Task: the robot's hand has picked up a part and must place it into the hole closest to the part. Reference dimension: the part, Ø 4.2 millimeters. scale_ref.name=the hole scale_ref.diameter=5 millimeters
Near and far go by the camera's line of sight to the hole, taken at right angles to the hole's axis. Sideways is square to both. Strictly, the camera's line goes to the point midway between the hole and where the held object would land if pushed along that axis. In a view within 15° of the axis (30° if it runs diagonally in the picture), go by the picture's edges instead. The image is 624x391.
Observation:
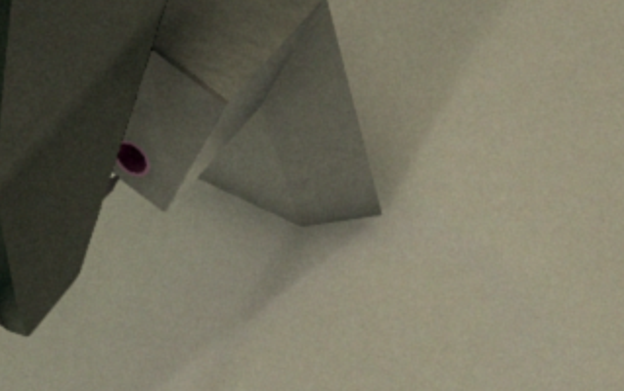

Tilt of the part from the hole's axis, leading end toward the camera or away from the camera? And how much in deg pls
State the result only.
toward, 1.4 degrees
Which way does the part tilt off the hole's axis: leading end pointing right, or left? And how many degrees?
right, 1.6 degrees
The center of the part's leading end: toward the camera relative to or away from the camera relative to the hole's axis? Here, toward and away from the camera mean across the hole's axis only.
toward
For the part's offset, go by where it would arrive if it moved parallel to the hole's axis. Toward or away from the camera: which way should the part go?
Away from the camera
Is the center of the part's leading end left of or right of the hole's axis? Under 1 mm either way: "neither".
neither
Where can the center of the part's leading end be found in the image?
(117, 177)
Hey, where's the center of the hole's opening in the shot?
(131, 158)
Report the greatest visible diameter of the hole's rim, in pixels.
36 px
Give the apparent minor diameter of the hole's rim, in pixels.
23 px
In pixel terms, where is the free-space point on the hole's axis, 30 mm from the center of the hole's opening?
(8, 287)
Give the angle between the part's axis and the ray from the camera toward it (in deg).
52.2 degrees
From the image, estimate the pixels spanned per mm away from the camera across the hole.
4.6
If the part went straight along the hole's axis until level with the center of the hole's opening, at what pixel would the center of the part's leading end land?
(154, 138)
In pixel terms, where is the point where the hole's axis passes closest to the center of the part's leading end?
(94, 196)
